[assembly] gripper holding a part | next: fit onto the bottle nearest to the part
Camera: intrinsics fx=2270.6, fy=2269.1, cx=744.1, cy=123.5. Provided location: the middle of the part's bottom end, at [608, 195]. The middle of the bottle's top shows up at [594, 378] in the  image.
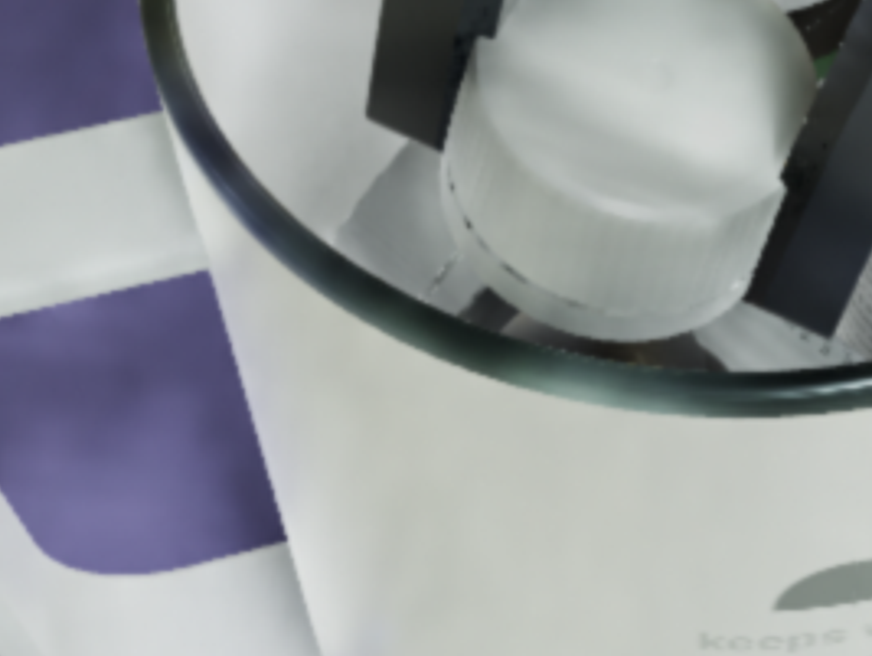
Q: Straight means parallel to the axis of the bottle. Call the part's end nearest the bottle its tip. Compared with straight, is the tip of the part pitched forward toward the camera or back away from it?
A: The tip is pitched back away from the camera.
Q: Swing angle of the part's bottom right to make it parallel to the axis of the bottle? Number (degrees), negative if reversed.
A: 13
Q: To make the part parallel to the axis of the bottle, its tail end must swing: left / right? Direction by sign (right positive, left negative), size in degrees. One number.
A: -13
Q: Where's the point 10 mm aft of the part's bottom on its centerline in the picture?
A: [640, 105]
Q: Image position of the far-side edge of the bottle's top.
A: [588, 286]
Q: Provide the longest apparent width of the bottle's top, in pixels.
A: 228 px
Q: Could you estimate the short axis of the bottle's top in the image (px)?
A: 188 px
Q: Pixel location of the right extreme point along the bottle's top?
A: [707, 370]
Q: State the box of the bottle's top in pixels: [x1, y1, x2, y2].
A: [480, 286, 708, 477]
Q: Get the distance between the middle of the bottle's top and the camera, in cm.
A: 16.2 cm
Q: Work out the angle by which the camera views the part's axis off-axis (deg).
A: 35°
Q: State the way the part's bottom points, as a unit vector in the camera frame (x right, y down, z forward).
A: [-0.24, 0.57, 0.79]
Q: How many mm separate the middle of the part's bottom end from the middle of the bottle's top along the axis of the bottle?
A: 21 mm
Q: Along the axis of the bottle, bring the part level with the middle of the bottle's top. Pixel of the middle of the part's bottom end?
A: [619, 381]
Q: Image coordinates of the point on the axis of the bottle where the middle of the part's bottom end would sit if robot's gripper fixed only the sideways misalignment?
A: [580, 192]
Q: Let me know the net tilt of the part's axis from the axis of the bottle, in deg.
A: 14°
